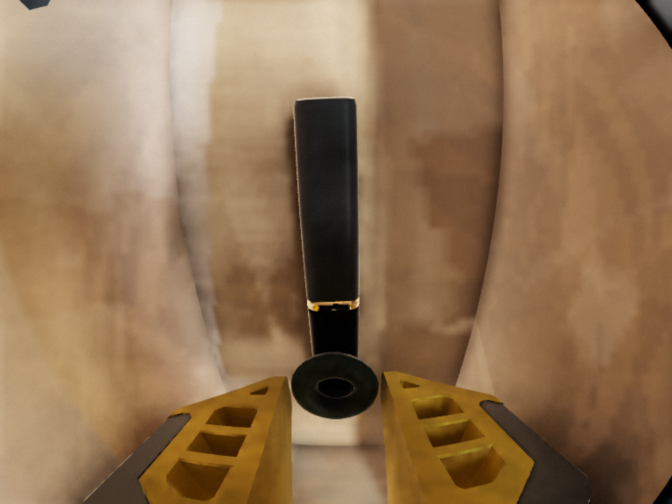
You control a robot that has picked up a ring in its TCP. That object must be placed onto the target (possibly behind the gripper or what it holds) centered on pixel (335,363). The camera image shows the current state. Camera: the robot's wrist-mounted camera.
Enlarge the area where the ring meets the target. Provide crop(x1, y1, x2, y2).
crop(240, 240, 470, 470)
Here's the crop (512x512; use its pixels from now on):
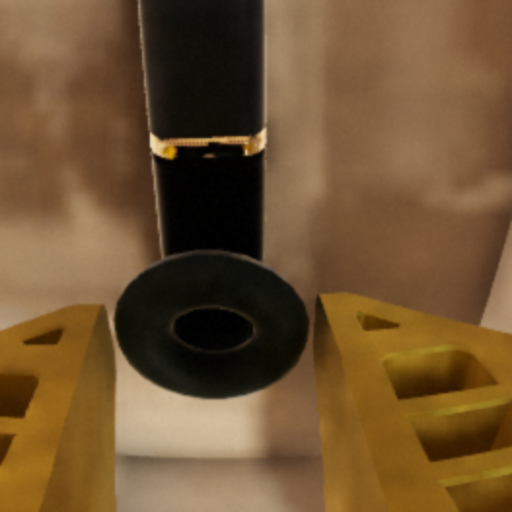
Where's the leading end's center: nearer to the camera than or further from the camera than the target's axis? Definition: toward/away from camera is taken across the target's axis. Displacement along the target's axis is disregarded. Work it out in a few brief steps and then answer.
Leading end at (212, 314), target at (213, 275)
Gap along the axis ≈ 4.6 mm
Pushed straight on, it lands at (211, 291)
Its miss has a component of 15.9 px further from the camera
Scale that way ≈ 4.88 px/mm
Offset = 15.9 / 4.88 = 3.3 mm
Answer: further
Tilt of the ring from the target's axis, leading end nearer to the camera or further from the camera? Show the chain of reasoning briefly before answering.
Leading end at (212, 314)
10 mm back along its center line: (213, 367)
If it were straight, that would be at (213, 369)
The difference has a component of 1.5 px nearer to the camera
At about 4.64 px/mm, that's 1.5 / 4.64 = 0.3 mm
Its tail end leans asin(0.3 / 10) = 2° that way, so its leading end points further from the camera
Answer: further
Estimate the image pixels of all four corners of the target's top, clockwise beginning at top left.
(153, 142), (262, 139), (259, 370), (176, 373)
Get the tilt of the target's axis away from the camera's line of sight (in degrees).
44
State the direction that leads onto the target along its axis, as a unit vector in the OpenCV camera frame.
[-0.02, -0.39, 0.92]
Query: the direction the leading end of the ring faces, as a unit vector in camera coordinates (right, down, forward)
[-0.02, -0.36, 0.93]
